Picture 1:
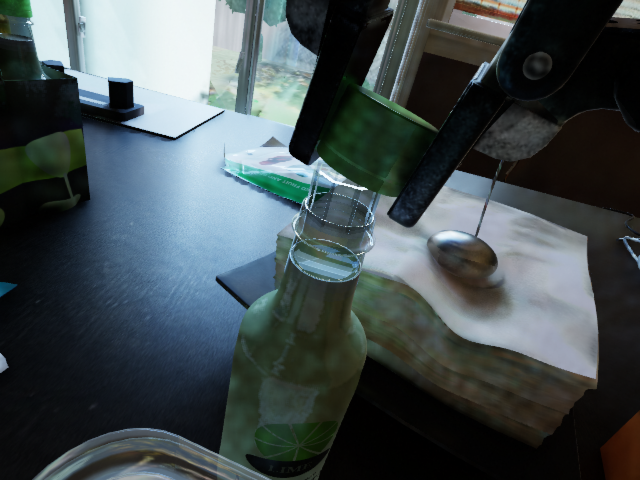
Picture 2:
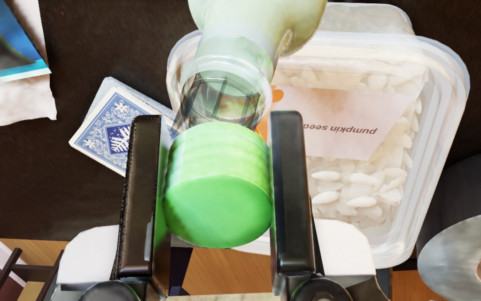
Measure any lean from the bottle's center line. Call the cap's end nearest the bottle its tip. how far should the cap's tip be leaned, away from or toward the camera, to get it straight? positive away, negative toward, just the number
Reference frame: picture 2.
-10°

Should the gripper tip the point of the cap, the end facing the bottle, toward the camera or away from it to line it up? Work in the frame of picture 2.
Toward the camera

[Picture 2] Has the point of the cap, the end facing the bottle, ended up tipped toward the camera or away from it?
Away from it

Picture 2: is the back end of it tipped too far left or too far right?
right

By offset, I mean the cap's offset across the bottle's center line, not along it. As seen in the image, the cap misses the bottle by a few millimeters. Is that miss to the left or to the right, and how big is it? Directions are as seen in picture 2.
To the right, 4 mm

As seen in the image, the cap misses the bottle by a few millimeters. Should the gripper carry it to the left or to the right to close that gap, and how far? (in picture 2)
To the left, 4 mm

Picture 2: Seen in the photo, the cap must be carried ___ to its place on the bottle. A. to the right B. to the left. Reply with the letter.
B

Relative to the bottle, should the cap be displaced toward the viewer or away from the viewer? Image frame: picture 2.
Toward the viewer

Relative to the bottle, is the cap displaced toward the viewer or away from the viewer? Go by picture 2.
Away from the viewer
